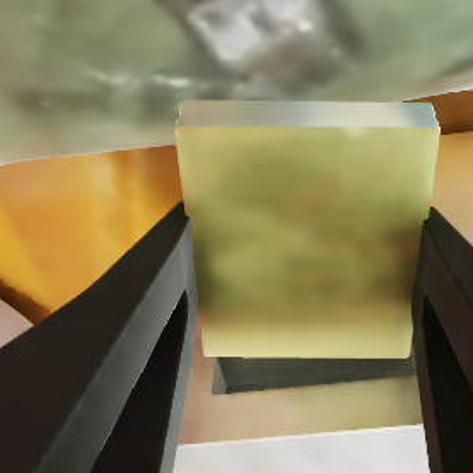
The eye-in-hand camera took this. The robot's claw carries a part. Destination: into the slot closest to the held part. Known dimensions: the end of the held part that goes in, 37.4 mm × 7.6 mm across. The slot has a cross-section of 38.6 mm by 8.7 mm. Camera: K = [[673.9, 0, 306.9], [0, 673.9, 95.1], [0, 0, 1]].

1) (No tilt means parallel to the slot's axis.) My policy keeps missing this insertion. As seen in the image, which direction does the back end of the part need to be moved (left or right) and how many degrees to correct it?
Left, 9 degrees
